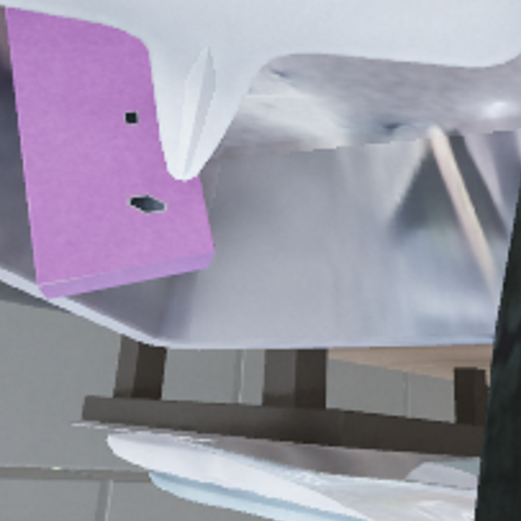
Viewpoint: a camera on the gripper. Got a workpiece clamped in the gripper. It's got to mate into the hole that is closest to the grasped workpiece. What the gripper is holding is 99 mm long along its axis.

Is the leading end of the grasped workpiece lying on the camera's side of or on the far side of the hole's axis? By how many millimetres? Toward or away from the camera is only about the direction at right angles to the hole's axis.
0.5 mm to the camera's side

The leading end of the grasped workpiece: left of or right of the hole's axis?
Right

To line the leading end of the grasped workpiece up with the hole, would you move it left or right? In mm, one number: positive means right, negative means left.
-6.2

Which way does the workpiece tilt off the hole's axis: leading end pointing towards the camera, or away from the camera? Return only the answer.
Away
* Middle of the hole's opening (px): (147, 204)
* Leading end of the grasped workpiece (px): (181, 177)
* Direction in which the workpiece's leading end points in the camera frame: [-0.13, 0.33, 0.94]
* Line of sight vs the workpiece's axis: 14 degrees
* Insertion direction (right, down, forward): [-0.14, 0.39, 0.91]
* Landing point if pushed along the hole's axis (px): (174, 210)
